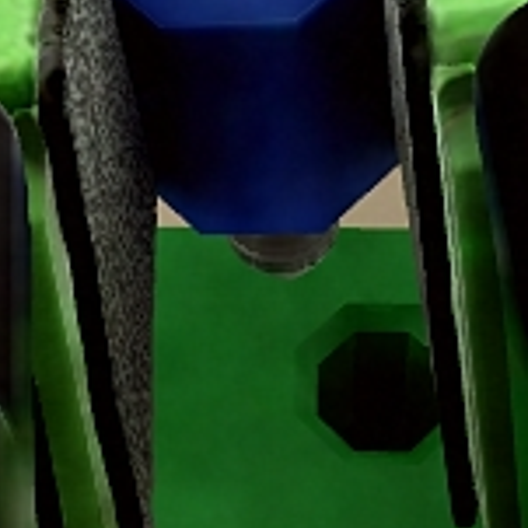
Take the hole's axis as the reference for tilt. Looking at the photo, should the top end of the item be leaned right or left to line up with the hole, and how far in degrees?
Right, 3°
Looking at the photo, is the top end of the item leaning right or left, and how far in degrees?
Left, 3°
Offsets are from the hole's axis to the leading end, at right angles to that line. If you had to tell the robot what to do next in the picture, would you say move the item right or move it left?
I'd say move it right.
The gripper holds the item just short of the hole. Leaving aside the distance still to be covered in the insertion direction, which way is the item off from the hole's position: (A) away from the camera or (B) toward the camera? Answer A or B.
B
